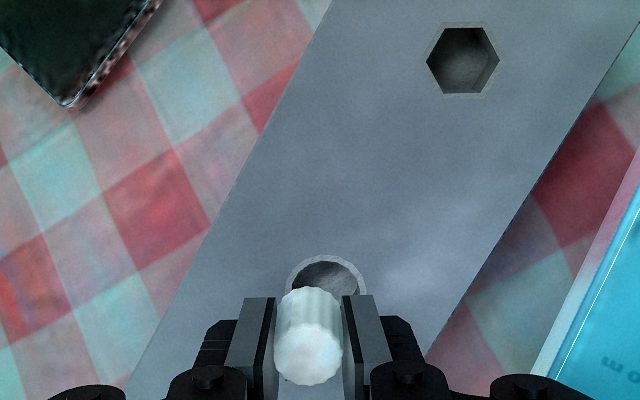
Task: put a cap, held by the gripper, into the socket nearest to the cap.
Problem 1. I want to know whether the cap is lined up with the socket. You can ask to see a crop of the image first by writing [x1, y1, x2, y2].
[230, 180, 430, 380]
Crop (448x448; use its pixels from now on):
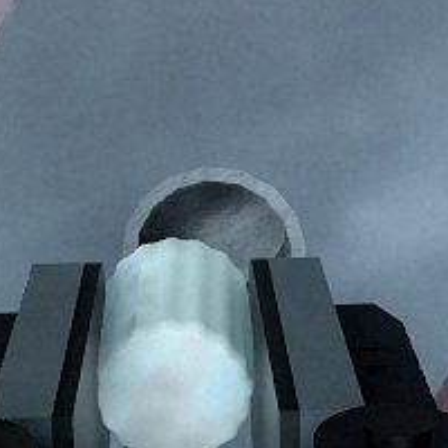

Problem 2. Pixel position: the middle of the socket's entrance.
x=213, y=254

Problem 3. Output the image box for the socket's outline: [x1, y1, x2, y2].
[137, 181, 290, 325]

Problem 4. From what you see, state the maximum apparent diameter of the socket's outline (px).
156

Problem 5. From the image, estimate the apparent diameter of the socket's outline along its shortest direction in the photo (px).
144

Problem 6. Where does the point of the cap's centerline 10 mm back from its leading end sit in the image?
x=175, y=350

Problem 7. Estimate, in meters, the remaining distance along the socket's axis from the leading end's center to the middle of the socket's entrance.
0.0143 m

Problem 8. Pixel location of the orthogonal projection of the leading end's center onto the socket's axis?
x=212, y=305

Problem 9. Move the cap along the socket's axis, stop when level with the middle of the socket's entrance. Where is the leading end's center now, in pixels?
x=180, y=251

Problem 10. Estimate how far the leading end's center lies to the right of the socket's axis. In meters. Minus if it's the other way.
-0.0037

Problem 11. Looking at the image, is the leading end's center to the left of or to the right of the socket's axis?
left

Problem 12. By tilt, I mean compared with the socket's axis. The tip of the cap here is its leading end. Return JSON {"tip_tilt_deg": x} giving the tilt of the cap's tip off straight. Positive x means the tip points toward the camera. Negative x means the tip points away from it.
{"tip_tilt_deg": 4}

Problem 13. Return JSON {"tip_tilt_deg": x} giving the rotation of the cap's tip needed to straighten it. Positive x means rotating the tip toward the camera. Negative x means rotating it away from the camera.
{"tip_tilt_deg": -4}

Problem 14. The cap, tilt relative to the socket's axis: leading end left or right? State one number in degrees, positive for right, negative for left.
-1
